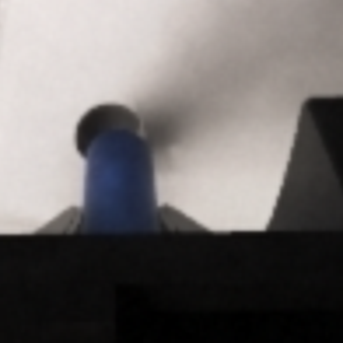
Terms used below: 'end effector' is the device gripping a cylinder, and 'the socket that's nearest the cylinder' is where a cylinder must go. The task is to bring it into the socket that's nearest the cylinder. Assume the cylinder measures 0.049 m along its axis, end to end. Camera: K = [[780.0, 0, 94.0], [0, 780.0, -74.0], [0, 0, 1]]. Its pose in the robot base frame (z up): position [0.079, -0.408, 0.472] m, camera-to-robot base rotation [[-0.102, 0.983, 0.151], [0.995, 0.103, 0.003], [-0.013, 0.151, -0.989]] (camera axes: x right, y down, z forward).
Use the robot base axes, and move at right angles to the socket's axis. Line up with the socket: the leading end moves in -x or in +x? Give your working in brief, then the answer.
Move right ≈ -2.1 mm, along [-0.13, 0.99, 0.00]
Move away from the camera ≈ -4.1 mm, along [0.99, 0.13, 0.00]
x: -2.1 × -0.13 + -4.1 × 0.99 = -3.8 mm
Answer: -x
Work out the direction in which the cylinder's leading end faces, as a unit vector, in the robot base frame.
[-0.02, 0.01, -1.00]
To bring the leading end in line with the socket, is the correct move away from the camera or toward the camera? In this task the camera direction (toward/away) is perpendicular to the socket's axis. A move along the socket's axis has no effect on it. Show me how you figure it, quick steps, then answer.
Leading end at (119, 159), socket at (110, 137)
Gap along the axis ≈ 3.4 mm
Pushed straight in, it lands at (119, 153)
Its miss has a component of 16.1 px away from the camera
Scale that way ≈ 3.95 px/mm
Offset = 16.1 / 3.95 = 4.1 mm
Answer: toward
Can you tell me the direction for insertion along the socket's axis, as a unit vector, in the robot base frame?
[0.00, 0.00, -1.00]
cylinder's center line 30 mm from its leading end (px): (120, 229)
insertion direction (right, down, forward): [0.01, -0.15, 0.99]
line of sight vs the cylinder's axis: 26°
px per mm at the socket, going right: 4.2
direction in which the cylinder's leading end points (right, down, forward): [0.02, -0.17, 0.99]
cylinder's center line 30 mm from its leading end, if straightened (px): (122, 227)
